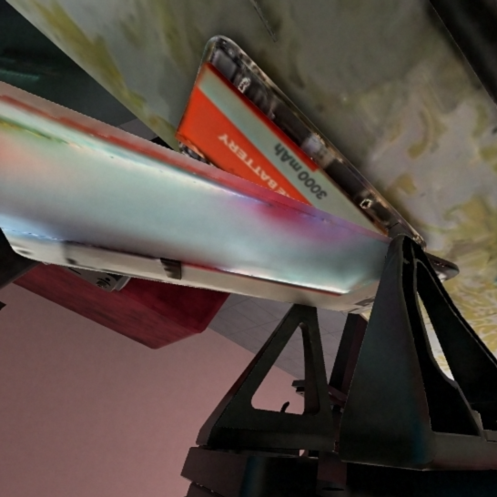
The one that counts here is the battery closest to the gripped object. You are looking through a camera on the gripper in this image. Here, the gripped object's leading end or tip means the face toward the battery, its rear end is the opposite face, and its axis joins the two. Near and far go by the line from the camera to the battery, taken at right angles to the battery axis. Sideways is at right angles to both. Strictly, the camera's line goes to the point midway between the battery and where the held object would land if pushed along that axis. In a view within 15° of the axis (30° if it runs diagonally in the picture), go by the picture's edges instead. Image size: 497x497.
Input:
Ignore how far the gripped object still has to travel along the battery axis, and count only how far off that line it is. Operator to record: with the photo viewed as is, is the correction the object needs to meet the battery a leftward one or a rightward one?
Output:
Leftward

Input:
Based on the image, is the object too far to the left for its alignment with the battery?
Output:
No

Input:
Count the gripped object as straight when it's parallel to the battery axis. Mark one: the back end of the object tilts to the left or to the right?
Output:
right

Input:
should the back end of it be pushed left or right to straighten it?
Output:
left

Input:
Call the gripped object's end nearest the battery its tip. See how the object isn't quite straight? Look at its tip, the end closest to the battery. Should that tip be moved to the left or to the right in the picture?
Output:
Right
